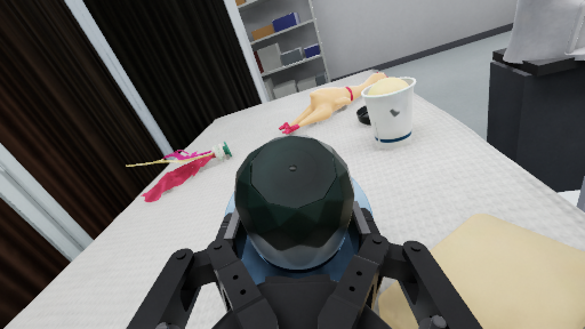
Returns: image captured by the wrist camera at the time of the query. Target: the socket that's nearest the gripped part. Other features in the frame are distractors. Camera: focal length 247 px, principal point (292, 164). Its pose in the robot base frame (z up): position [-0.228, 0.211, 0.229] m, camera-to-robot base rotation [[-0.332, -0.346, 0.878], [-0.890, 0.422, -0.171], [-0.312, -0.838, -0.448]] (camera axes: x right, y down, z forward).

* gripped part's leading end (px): (296, 215)
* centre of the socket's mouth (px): (297, 220)
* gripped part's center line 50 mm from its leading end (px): (293, 183)
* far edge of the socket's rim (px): (292, 176)
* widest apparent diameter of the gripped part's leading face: 101 px
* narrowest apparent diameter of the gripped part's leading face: 96 px
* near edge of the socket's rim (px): (304, 273)
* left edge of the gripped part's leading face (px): (246, 221)
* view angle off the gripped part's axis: 22 deg
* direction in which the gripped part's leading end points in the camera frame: [0.05, 0.55, 0.83]
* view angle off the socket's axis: 15 deg
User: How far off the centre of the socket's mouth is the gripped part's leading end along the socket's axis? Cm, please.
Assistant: Unclear from this far: roughly 0 to 1.5 cm. A closer look would help.
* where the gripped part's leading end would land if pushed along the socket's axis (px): (297, 219)
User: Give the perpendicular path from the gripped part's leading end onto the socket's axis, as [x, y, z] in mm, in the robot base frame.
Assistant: [-0.6, 0.3, -0.5]
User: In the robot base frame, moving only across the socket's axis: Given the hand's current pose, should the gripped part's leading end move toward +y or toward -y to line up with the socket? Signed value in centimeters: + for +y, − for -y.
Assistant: 0.0
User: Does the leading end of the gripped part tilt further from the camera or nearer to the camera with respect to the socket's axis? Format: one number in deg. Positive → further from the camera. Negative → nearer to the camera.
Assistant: -6
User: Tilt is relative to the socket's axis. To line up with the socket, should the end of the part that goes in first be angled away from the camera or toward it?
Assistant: away
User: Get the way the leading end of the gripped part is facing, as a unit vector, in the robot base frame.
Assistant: [0.52, 0.04, -0.85]
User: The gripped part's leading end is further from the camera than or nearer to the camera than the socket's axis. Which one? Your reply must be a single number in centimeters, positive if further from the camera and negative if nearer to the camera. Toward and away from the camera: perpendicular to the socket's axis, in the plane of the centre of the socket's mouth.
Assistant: 0.1
